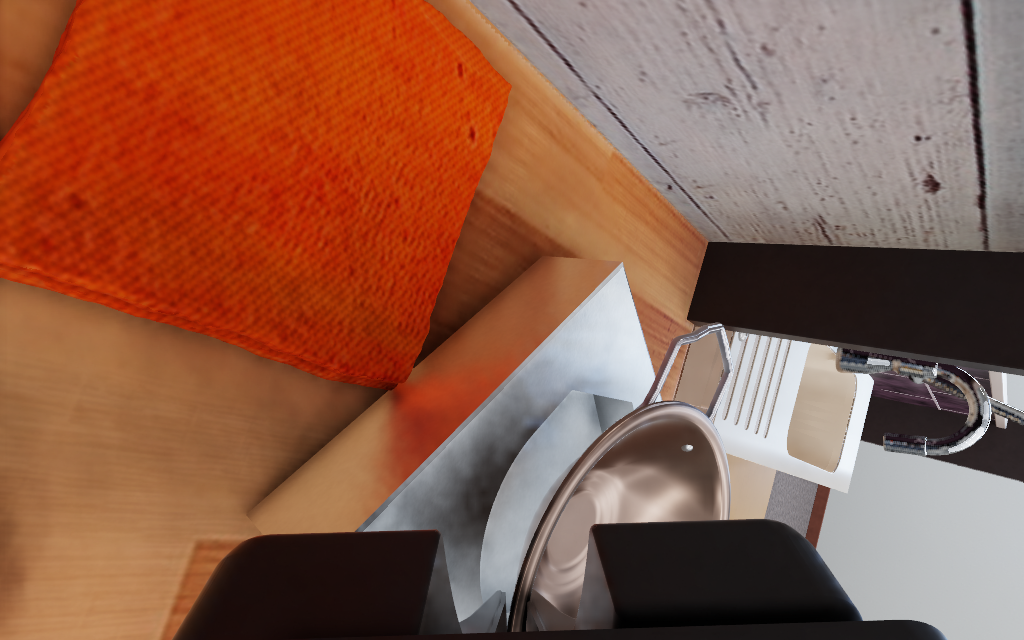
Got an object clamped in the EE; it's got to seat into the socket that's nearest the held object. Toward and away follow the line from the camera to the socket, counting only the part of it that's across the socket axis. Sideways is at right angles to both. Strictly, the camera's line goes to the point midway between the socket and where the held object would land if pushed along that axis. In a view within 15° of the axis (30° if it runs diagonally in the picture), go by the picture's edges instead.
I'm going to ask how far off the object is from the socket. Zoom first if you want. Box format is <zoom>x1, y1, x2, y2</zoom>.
<zoom>340, 210, 770, 640</zoom>
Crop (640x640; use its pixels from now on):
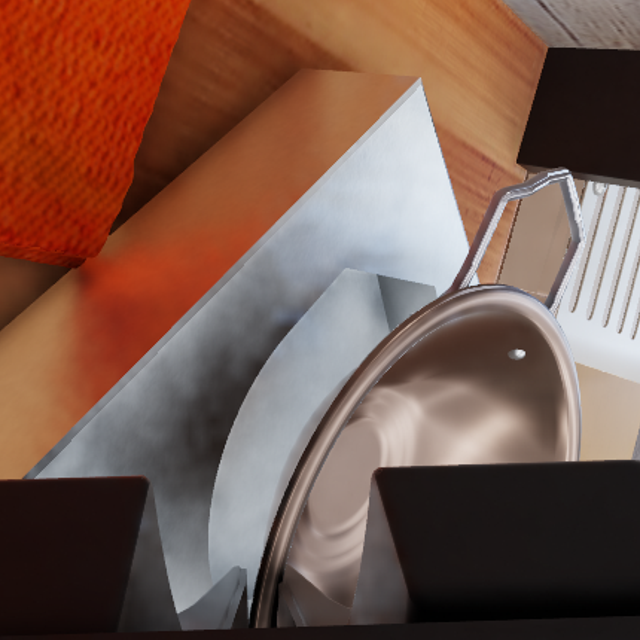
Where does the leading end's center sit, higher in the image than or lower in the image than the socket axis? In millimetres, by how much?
3.9 mm lower
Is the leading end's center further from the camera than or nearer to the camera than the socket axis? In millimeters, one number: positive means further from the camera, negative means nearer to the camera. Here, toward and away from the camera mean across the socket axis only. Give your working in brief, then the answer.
Leading end at (342, 475), socket at (347, 458)
Gap along the axis ≈ 3.4 mm
Pushed straight in, it lands at (331, 469)
Its miss has a component of 9.6 px nearer to the camera
Scale that way ≈ 2.4 px/mm
Offset = 9.6 / 2.4 = 4.0 mm
=> -4.0
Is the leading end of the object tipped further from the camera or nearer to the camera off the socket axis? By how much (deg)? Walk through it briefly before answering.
If it were straight, the object would be seen about 58° from end-on
It's seen about 54° from end-on
Its rear end leans 58 - 54 = 4° nearer to the camera, so its leading end points further from the camera
=> 4 degrees further
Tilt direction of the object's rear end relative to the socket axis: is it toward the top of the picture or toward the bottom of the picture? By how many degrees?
1 degree down
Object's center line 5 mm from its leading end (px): (359, 484)
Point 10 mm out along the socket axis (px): (381, 475)
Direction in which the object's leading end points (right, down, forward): [-0.64, -0.12, 0.75]
